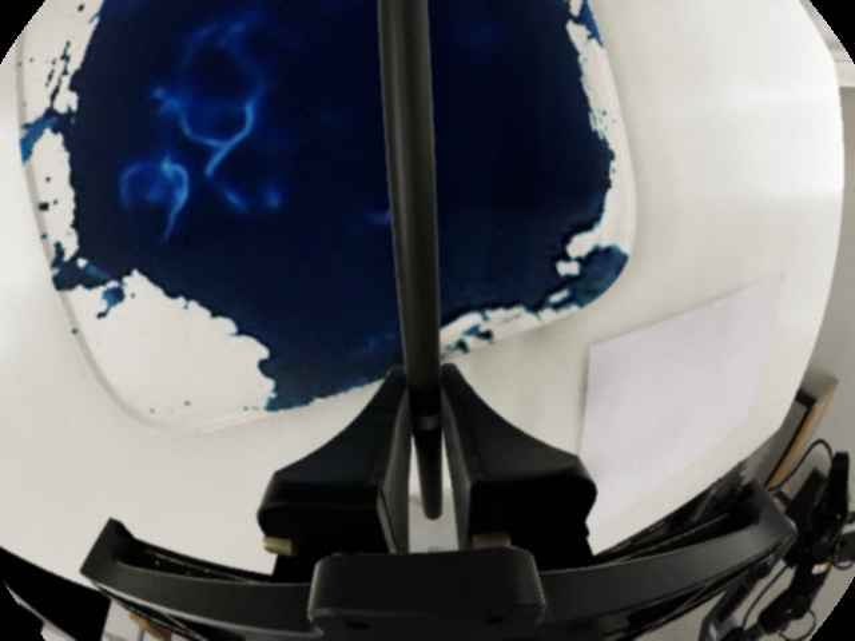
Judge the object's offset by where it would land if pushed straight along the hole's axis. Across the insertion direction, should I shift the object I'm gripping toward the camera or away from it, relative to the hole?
I should shift it toward the camera.
